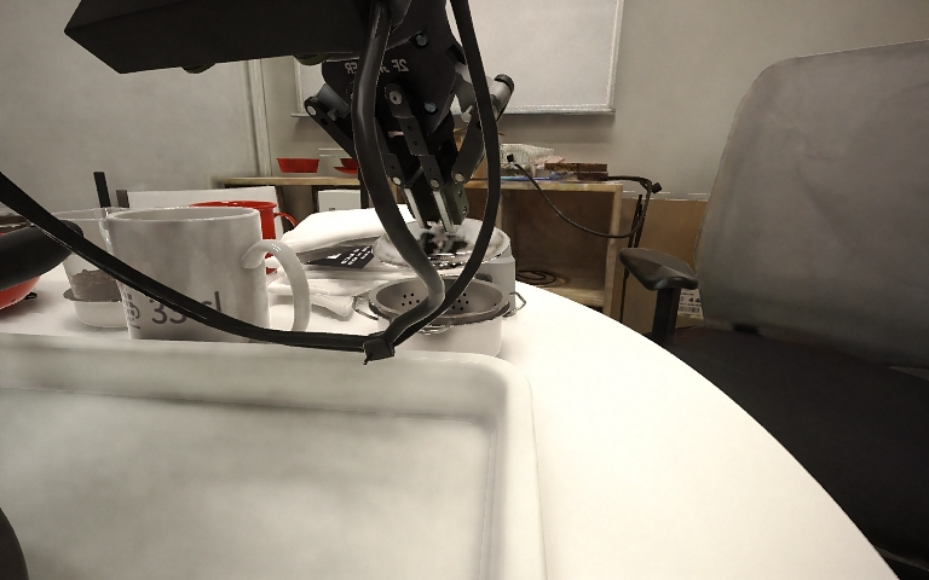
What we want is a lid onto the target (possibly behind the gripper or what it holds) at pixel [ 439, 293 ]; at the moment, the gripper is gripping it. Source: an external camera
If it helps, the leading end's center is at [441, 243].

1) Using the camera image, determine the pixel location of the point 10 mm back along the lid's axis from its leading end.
[440, 230]

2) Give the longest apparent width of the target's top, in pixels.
142

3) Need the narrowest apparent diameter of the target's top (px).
41

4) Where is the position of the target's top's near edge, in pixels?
[439, 317]

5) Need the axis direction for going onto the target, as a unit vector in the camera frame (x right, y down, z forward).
[-0.02, 0.96, 0.27]

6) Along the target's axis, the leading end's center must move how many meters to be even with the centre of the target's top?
0.0344 m

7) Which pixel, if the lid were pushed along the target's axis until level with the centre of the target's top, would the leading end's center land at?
[440, 290]

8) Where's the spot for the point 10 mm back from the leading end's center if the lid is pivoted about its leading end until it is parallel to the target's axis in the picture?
[441, 229]

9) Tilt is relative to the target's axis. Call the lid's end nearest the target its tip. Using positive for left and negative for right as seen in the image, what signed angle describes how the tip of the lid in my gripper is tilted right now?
-4°

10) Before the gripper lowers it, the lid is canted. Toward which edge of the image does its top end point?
Left

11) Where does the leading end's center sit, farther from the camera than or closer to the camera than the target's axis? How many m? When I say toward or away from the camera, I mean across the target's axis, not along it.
Unclear from this view: probably between 0.0020 m closer and 0.0110 m farther. A closer look or another angle would help.

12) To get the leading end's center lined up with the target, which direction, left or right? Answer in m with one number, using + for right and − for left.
-0.0006

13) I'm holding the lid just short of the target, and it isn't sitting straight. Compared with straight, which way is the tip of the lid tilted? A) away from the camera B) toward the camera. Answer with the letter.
A

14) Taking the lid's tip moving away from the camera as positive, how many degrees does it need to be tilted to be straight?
-10°
